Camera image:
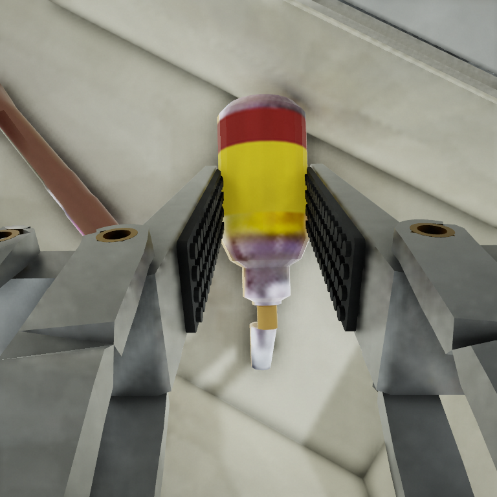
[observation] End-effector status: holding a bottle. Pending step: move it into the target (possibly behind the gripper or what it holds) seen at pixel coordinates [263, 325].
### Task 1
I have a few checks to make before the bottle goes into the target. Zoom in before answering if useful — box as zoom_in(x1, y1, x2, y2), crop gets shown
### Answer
zoom_in(190, 240, 310, 360)
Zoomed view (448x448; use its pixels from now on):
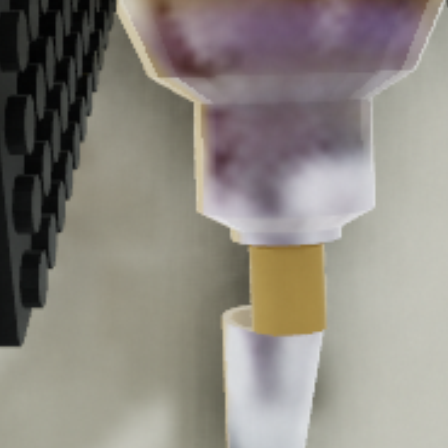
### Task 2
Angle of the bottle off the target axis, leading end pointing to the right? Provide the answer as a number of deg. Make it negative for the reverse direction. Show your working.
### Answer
Leading end at x=289, y=328
30 mm back along its center line: x=280, y=22
If it were straight, that would be at x=307, y=22
The difference has a component of 27.6 px to the left
At about 10.28 px/mm, that's 27.6 / 10.28 = 2.7 mm
Its back end leans asin(2.7 / 30) = 5° that way, so its leading end points to the right
Final answer: 5
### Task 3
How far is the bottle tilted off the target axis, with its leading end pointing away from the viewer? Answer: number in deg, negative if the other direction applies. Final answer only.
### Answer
-5
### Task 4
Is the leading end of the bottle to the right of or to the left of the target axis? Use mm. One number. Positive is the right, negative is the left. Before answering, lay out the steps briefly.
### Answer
Leading end at x=289, y=328, target at x=273, y=319
Gap along the axis ≈ 1.6 mm
Pushed straight in, it lands at x=288, y=344
Its miss has a component of 17.0 px to the right
Scale that way ≈ 9.9 px/mm
Offset = 17.0 / 9.9 = 1.7 mm
Final answer: 1.7
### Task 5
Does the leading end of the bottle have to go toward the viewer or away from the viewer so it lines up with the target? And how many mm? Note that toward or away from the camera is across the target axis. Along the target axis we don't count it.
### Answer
8.4 mm away
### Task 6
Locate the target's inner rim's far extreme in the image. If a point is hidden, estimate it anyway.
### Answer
x=273, y=308
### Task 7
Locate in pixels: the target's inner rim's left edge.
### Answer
x=231, y=316
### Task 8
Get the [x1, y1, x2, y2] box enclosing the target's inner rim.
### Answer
[231, 307, 315, 331]
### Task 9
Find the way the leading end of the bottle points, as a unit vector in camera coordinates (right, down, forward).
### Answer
[0.03, 1.00, -0.02]
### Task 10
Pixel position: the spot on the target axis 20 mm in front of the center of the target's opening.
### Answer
x=284, y=129
